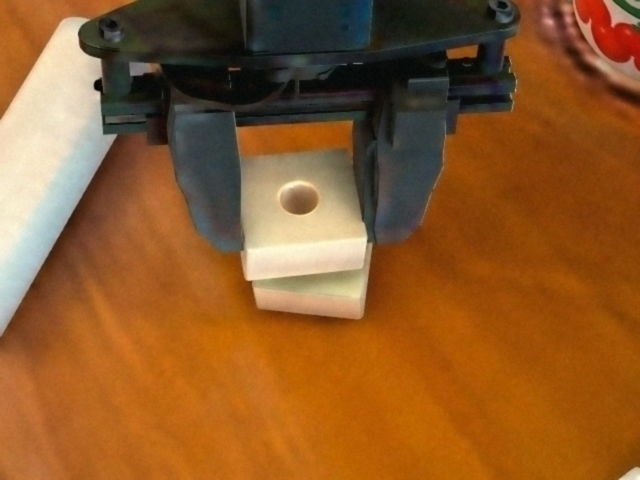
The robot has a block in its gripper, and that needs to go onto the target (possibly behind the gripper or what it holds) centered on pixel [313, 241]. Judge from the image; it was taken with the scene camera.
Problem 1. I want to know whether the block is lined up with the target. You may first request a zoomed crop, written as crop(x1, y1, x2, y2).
crop(160, 60, 460, 360)
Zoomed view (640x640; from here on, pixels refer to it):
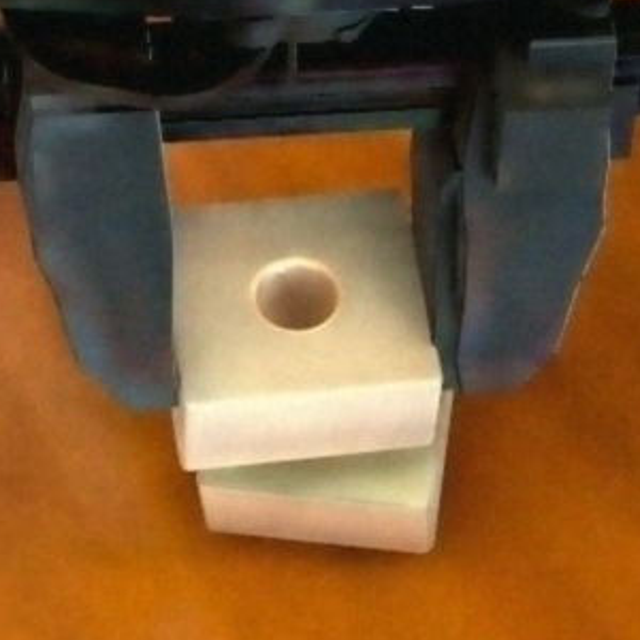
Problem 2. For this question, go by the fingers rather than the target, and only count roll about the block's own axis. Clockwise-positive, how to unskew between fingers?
+2.5°
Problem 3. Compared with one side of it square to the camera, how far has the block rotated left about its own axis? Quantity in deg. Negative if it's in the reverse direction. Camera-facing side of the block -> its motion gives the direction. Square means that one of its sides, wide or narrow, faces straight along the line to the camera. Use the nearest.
-12.5
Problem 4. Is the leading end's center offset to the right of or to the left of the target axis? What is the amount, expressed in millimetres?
Left, 4.3 mm
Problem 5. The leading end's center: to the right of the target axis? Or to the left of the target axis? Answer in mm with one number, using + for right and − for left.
-4.3
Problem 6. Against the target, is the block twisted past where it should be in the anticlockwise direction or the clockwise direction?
anticlockwise
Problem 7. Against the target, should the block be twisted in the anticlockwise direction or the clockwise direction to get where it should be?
clockwise
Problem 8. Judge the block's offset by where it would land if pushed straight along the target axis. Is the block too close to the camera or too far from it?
Too far
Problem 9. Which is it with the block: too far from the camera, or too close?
Too far from the camera, 1.1 mm.
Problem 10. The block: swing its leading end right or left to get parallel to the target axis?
Right
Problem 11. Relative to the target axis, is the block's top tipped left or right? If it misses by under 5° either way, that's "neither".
Right
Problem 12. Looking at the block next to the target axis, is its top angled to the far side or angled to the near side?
Far side
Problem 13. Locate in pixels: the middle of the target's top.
(327, 387)
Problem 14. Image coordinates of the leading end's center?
(290, 361)
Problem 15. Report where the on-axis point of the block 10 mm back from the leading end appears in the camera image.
(293, 314)
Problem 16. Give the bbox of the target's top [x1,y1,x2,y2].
[193, 269, 459, 510]
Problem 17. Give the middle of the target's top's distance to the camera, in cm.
42.1 cm
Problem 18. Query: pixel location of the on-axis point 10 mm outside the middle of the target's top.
(324, 353)
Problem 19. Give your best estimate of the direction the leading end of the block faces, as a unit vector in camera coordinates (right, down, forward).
[-0.06, 0.56, 0.83]
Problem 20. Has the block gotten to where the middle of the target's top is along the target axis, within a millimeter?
No
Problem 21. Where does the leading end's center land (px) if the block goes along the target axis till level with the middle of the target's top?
(293, 383)
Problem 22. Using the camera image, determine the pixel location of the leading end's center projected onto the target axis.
(325, 365)
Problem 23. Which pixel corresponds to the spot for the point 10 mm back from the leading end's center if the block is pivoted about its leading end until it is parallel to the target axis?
(285, 325)
